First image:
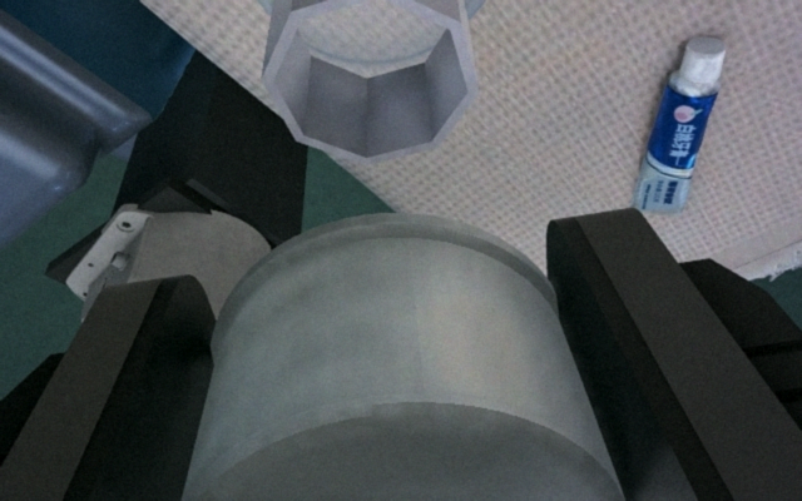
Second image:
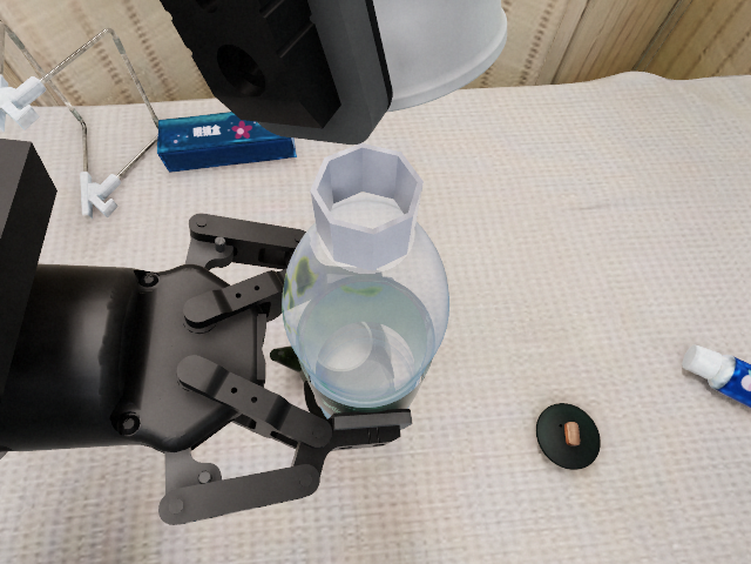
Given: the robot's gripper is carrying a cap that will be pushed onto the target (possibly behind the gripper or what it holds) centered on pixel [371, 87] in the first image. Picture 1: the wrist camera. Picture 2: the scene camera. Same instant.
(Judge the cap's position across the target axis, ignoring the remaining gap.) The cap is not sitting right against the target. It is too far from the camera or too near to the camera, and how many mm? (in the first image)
Too far from the camera, by 5 mm.

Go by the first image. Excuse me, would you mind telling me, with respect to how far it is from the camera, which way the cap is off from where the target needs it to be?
Too far from the camera

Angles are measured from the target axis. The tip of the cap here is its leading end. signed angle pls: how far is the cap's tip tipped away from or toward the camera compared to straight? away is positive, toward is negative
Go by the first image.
+18°

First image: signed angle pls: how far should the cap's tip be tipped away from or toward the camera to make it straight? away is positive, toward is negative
-18°

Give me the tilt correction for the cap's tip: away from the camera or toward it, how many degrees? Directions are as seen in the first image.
Toward the camera, 18°

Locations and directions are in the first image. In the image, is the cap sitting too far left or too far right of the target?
Right

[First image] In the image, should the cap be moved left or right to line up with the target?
Left

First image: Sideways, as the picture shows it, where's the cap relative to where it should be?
Too far right
